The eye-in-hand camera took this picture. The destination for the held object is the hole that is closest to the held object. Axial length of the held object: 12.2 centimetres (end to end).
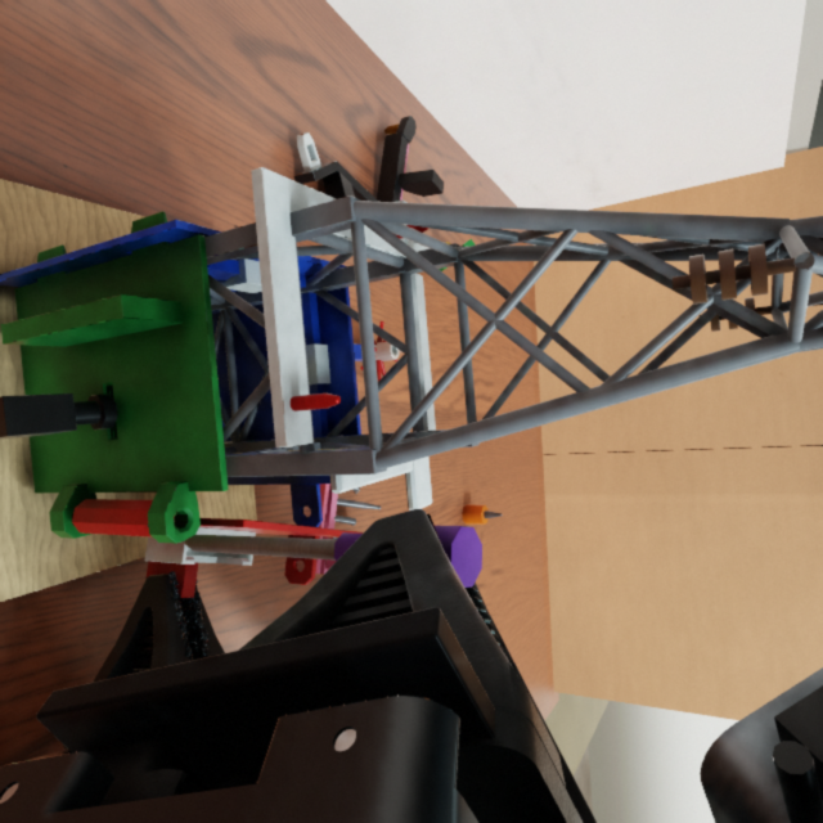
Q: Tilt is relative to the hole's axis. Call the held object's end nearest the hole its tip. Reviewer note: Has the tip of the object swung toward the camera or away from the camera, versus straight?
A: The tip has swung 8° away from the camera.

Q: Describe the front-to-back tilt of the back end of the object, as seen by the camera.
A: Leaning toward the camera

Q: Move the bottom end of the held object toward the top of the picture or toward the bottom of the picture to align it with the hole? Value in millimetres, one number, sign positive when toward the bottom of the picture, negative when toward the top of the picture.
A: -8.2

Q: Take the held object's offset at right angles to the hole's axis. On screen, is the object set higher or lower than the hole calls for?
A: lower

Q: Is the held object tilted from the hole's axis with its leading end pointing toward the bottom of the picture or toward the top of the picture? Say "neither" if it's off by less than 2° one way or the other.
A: neither

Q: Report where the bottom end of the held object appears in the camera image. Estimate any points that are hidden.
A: (187, 542)

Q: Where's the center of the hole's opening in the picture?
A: (183, 519)

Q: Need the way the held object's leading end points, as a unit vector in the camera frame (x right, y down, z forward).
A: [-0.80, 0.10, 0.59]

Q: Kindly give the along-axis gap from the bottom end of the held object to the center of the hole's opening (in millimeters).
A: 4.1 mm

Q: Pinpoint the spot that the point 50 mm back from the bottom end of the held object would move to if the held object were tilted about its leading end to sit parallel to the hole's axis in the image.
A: (292, 547)

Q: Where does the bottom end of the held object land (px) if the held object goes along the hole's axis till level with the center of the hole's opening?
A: (179, 541)

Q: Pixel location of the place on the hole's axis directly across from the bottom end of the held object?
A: (191, 519)
